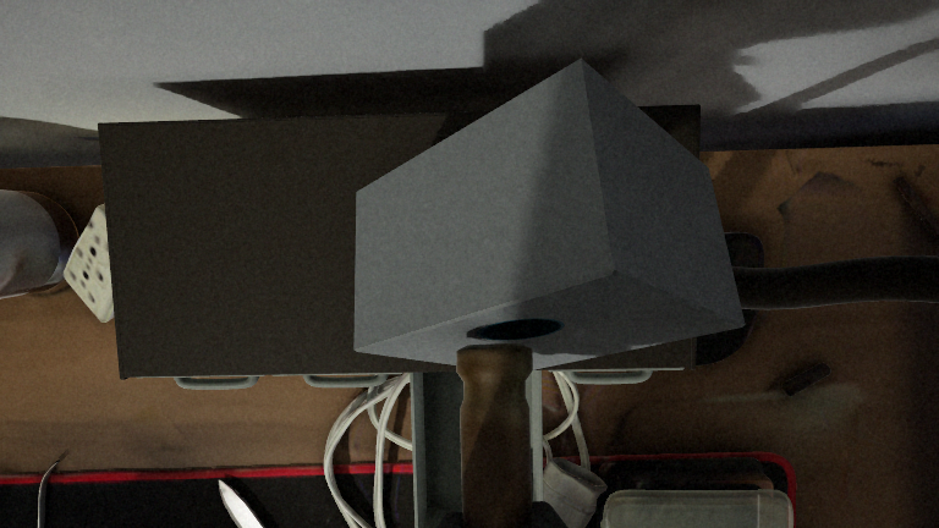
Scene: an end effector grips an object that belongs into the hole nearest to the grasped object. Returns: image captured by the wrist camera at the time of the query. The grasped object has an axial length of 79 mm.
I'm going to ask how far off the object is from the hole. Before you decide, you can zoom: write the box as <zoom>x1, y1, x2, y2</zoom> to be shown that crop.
<zoom>280, 198, 610, 528</zoom>
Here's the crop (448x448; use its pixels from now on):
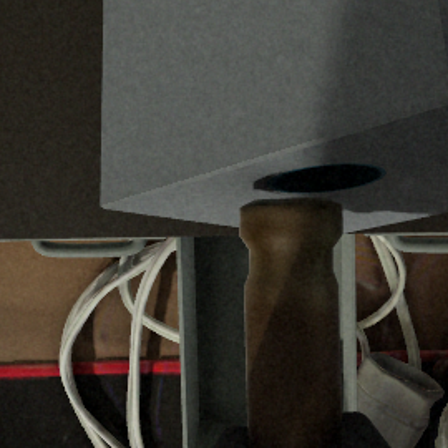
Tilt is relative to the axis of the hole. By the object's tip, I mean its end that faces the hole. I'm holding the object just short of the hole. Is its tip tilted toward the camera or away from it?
Toward the camera.
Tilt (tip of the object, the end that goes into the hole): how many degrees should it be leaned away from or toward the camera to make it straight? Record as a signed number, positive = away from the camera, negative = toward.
11°
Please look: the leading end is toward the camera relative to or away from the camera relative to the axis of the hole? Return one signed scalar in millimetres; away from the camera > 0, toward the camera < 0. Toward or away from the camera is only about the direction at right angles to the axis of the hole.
-2.3
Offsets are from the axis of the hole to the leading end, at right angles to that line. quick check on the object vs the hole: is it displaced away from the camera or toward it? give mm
toward the camera, 2.3 mm
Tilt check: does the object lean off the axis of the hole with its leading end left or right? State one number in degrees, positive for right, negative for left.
+1
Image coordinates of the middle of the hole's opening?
(325,179)
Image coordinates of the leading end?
(290,198)
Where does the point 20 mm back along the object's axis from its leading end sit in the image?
(298,344)
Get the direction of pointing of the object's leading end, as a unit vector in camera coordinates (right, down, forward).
[-0.05, -0.98, 0.17]
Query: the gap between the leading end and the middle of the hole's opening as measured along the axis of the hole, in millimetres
2.9
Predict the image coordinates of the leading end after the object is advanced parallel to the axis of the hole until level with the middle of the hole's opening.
(288,178)
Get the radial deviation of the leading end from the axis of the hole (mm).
5.8
